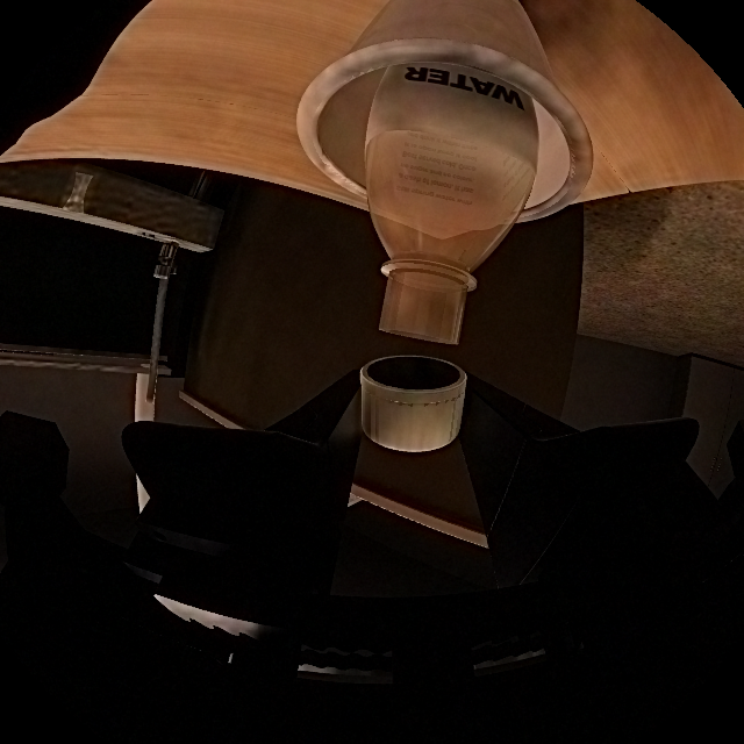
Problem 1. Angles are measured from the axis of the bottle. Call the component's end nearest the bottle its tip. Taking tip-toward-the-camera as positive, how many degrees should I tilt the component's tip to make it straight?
-18 degrees
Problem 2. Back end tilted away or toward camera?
away
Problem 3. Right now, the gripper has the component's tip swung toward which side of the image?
Left
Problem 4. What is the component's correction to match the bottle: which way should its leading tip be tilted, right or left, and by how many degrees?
Right, 8 degrees
